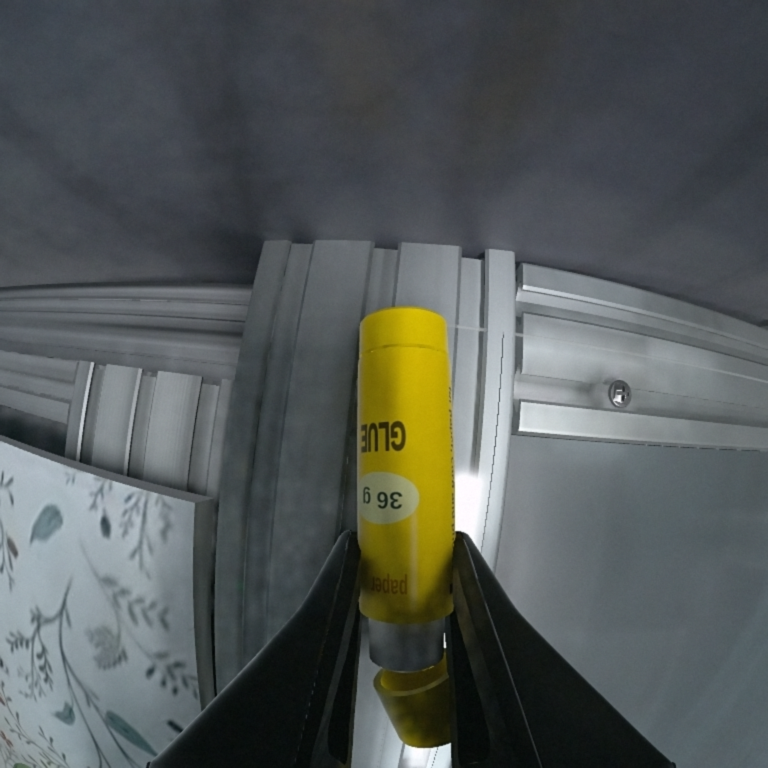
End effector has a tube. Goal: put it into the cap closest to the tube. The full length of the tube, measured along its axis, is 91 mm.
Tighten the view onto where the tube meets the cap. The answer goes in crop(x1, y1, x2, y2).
crop(150, 328, 590, 768)
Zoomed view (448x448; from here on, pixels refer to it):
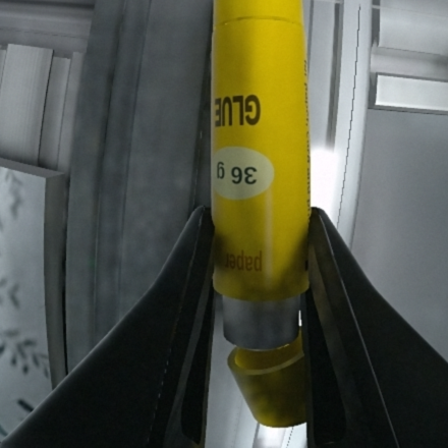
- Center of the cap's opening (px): [270, 348]
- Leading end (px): [261, 335]
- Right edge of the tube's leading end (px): [297, 331]
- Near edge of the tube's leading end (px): [267, 352]
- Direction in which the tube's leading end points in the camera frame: [0.01, 0.97, -0.24]
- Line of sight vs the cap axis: 60.7°
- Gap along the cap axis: 8 mm
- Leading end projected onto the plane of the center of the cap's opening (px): [270, 357]
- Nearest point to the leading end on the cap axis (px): [261, 326]

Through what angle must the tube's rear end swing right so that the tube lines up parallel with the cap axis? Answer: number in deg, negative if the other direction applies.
-19.1

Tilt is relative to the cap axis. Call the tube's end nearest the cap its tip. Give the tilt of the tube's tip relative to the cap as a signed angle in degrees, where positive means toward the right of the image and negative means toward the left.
-19.1°

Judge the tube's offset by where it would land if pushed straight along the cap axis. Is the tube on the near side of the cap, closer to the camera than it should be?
Yes

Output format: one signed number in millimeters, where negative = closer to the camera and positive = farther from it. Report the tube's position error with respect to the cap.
-5
